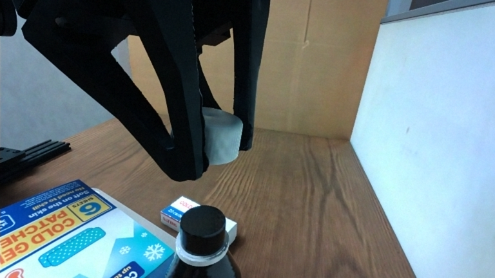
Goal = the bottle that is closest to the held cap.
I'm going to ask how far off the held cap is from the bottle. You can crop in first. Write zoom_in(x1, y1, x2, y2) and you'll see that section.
zoom_in(70, 48, 300, 278)
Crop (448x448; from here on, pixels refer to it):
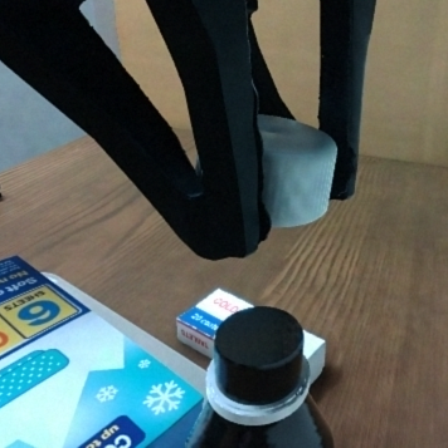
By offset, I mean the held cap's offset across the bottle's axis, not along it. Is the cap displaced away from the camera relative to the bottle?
No
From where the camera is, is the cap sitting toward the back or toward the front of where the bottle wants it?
front
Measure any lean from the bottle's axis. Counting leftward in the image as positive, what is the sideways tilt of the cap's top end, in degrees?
-6°
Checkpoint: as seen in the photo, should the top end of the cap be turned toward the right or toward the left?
left
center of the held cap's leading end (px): (262, 196)
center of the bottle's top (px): (259, 333)
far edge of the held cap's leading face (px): (262, 171)
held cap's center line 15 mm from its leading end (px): (270, 134)
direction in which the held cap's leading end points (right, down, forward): [-0.19, 0.92, 0.35]
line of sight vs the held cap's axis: 66 degrees
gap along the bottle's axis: 46.2 mm
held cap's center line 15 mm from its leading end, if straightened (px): (263, 134)
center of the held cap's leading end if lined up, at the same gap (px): (262, 183)
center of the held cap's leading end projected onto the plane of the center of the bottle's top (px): (259, 352)
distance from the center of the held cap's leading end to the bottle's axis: 7.2 mm
